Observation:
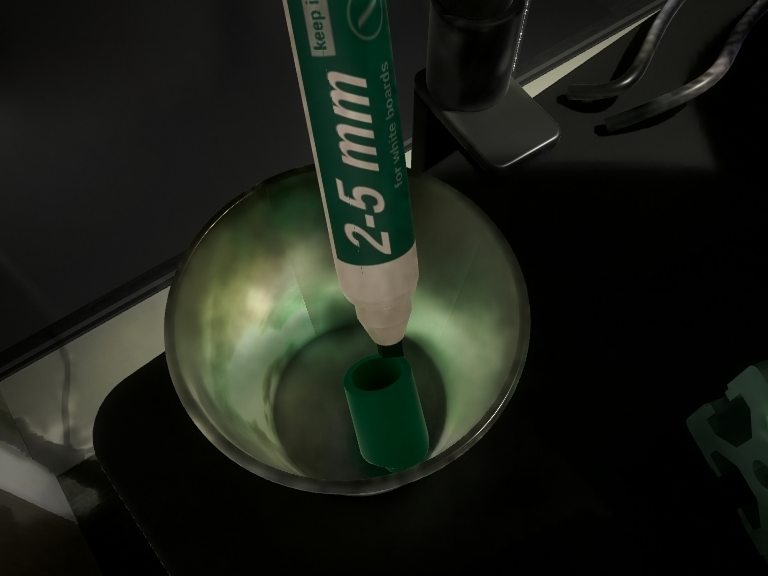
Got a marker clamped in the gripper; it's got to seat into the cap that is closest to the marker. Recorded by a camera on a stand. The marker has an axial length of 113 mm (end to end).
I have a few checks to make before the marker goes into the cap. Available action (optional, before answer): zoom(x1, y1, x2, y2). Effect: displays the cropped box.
zoom(280, 230, 500, 450)
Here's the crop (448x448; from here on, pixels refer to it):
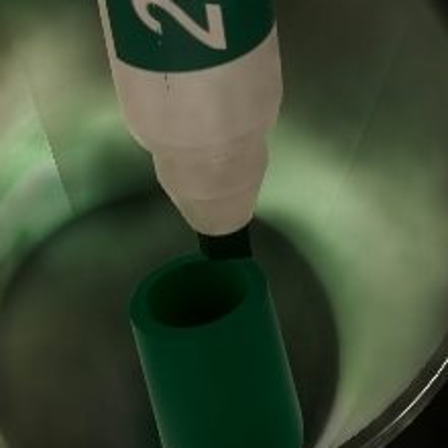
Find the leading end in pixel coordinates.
(232, 258)
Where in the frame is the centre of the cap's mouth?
(197, 292)
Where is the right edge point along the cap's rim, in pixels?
(249, 277)
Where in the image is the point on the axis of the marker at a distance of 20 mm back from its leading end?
(209, 111)
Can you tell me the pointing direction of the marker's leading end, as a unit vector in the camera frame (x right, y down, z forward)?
[0.13, 0.81, 0.57]
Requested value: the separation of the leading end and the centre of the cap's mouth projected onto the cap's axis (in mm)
5.6
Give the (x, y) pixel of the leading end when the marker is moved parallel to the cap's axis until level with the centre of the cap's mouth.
(243, 297)
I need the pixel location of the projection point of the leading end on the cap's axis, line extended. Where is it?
(186, 253)
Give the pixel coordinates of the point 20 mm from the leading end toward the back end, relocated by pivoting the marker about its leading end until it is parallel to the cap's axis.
(191, 105)
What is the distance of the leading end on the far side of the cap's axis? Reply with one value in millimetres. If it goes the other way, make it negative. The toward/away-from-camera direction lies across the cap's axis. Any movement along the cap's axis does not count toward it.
-3.3
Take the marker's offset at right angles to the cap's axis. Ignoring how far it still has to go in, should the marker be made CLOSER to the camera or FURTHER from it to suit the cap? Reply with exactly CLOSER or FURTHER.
FURTHER
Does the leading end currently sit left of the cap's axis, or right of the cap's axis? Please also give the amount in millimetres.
4.9 mm right
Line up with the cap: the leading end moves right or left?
left
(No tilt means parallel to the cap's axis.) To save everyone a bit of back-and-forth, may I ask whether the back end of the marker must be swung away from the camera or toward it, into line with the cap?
Away
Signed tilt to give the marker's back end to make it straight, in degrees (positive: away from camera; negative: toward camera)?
+5.6°
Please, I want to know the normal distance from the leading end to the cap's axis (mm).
5.9
